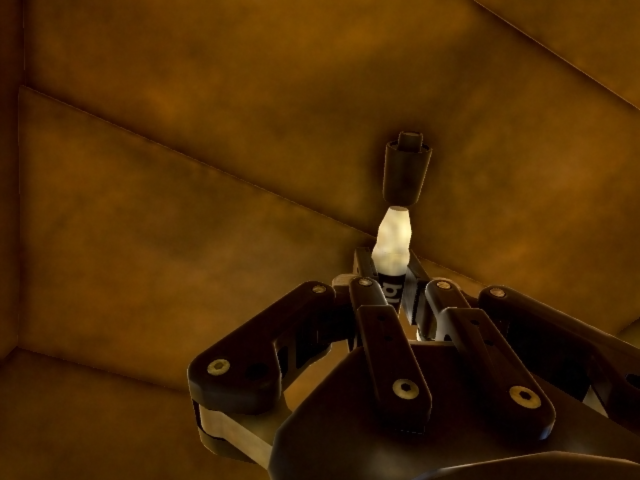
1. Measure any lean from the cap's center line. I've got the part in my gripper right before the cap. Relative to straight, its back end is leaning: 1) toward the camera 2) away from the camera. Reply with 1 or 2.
1
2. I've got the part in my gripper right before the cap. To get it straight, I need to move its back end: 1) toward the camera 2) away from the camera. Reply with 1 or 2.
2
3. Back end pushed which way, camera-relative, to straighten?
Away from the camera.
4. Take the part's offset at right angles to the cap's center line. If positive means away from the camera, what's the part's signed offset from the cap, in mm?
-3.4 mm
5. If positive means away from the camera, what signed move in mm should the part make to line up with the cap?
+3.4 mm
